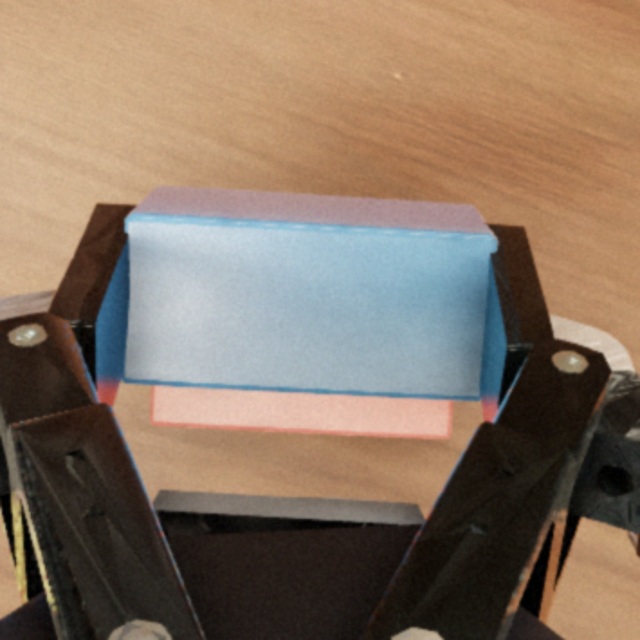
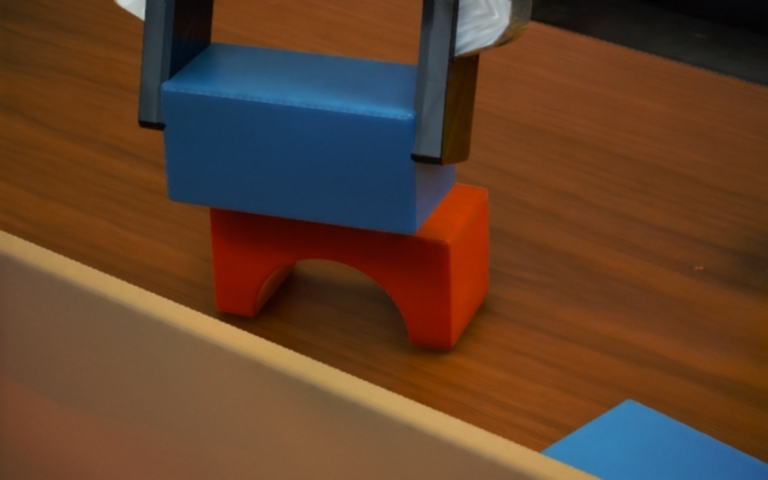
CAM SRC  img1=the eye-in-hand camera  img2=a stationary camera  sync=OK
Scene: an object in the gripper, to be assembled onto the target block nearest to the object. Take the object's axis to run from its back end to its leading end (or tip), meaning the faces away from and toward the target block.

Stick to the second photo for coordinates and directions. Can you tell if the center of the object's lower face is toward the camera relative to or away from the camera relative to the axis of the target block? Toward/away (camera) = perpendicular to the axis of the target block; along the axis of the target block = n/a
toward

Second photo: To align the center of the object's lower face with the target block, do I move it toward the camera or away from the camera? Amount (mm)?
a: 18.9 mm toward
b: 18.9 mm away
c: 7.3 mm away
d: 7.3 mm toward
b

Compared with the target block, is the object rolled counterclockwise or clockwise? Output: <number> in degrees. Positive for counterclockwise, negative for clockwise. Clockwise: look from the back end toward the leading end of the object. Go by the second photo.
-1

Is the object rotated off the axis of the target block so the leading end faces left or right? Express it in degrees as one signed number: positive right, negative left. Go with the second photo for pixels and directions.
1

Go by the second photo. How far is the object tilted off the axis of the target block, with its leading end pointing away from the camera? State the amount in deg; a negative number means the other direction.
-2
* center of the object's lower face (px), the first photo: [312, 268]
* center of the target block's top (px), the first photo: [303, 362]
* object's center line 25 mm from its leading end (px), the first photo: [309, 302]
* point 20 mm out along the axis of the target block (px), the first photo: [297, 393]
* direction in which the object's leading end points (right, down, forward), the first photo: [-0.05, -0.12, 0.99]
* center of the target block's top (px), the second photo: [349, 195]
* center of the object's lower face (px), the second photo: [311, 194]
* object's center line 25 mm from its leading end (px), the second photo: [307, 92]
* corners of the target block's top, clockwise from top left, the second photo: [255, 151], [489, 186], [451, 242], [208, 204]
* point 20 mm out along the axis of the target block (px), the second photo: [347, 118]
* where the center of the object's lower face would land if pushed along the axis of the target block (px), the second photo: [313, 234]
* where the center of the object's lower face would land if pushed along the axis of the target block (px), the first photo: [314, 258]

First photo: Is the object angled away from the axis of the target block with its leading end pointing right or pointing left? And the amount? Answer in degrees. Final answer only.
left, 1°

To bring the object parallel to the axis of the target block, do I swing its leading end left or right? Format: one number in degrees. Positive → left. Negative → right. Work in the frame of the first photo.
-1
